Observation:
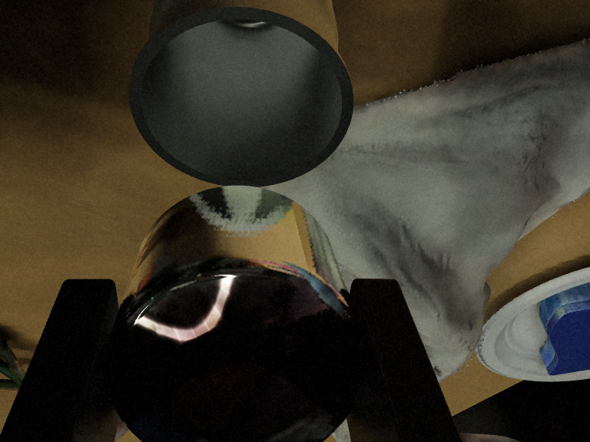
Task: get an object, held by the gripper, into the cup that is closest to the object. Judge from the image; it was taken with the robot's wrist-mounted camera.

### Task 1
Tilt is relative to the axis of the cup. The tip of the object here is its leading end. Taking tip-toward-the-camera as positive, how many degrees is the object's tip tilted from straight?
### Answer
-27 degrees
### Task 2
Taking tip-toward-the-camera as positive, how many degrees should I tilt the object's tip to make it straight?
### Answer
27 degrees
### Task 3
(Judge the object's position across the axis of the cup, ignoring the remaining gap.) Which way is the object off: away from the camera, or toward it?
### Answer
toward
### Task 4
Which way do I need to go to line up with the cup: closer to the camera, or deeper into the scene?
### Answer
Deeper into the scene.
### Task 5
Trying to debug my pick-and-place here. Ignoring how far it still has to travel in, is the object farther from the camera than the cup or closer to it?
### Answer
Closer
